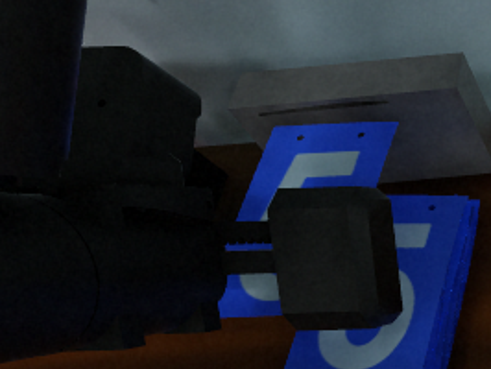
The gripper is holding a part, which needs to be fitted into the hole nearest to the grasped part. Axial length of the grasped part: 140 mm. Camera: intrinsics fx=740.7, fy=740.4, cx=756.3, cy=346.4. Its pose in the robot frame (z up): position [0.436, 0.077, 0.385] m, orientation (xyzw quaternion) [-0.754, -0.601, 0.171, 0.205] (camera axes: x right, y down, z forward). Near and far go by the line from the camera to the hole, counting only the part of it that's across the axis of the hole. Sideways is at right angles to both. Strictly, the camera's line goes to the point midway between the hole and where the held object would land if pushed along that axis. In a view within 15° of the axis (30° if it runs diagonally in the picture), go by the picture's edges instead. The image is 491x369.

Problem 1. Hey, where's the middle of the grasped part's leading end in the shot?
(335,122)
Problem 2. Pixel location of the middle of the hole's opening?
(322,107)
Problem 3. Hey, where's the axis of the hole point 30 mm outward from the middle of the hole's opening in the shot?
(311,141)
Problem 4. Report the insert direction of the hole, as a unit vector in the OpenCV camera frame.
[-0.08, -0.85, 0.51]
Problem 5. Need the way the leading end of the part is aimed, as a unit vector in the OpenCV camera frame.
[-0.03, -0.87, 0.49]
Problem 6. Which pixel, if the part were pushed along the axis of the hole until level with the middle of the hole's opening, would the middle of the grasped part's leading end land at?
(339,109)
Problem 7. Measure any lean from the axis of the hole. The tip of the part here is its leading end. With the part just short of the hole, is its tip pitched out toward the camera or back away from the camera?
Out toward the camera
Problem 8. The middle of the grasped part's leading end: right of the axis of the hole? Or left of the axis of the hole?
Right
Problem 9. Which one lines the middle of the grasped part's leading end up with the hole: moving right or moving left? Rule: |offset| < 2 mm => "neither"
Left
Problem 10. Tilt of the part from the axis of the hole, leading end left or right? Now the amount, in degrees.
Right, 1°
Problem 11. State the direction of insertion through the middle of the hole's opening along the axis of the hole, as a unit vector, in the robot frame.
[-0.99, 0.14, 0.00]
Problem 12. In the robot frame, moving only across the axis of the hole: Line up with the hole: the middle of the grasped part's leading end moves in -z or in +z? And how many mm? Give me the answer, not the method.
+z, 2.7 mm
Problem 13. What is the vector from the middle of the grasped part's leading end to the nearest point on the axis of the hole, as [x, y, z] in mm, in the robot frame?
[-1.2, -8.8, 2.7]
